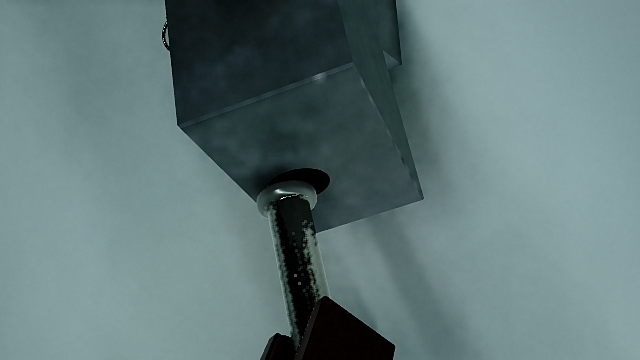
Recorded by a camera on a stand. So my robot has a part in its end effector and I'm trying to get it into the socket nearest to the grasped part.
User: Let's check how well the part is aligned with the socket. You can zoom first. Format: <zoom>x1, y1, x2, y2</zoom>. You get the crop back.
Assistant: <zoom>140, 60, 410, 330</zoom>
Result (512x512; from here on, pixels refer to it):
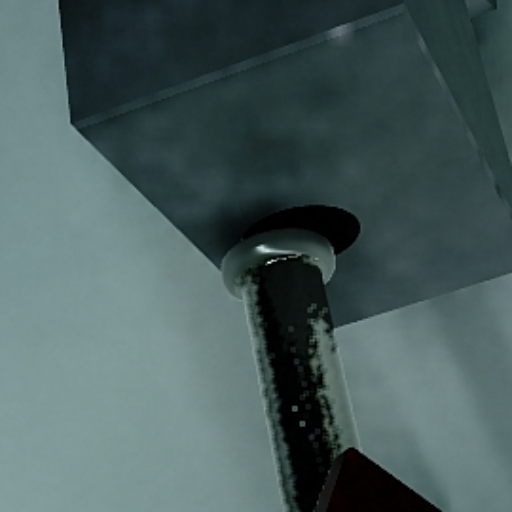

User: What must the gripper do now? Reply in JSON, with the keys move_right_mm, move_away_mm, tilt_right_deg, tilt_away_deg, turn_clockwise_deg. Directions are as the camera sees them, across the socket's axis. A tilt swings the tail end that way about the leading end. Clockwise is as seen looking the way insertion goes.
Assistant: {"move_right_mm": 4.0, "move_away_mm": 1.0, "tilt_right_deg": -2, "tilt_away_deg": 3, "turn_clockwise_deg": 0}
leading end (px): (276, 257)
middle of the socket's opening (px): (300, 237)
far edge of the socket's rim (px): (305, 265)
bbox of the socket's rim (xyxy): [240, 205, 359, 267]
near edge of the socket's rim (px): (295, 207)
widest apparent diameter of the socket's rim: 121 px
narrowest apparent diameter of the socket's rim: 58 px
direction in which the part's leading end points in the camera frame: [-0.20, -0.82, 0.53]
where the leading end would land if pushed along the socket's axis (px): (273, 239)
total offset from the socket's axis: 0.004 m
